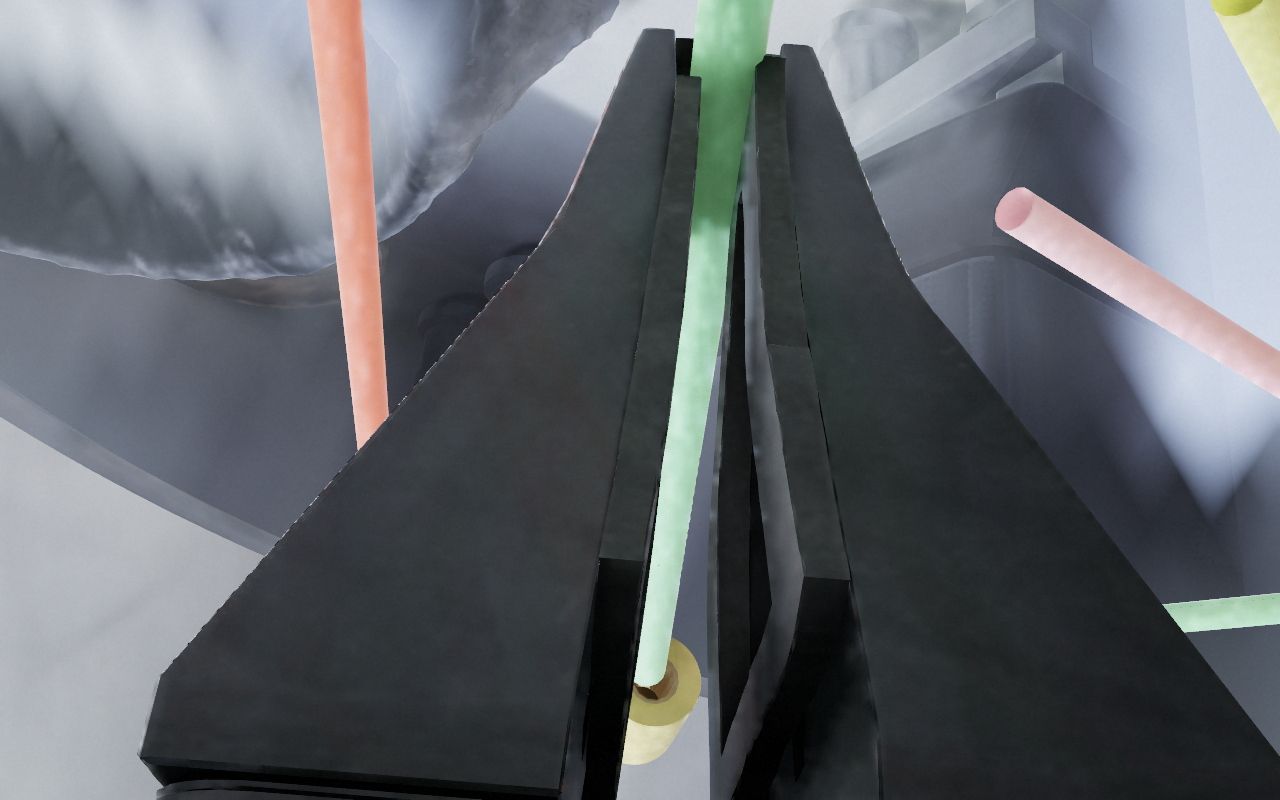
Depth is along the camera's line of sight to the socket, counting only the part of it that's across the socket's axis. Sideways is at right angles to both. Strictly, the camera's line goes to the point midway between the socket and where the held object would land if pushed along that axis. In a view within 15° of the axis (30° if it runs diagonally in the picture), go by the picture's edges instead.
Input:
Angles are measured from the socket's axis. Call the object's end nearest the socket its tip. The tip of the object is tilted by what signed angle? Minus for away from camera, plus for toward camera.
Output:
+4°
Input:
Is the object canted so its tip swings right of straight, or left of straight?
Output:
Right
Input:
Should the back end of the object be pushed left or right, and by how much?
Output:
Right, 7°
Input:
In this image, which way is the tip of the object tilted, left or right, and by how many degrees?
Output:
Right, 7 degrees
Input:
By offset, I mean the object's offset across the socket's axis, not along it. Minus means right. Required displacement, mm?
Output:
-1.8 mm
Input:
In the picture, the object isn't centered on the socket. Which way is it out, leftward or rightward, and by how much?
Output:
Leftward, 1.8 mm
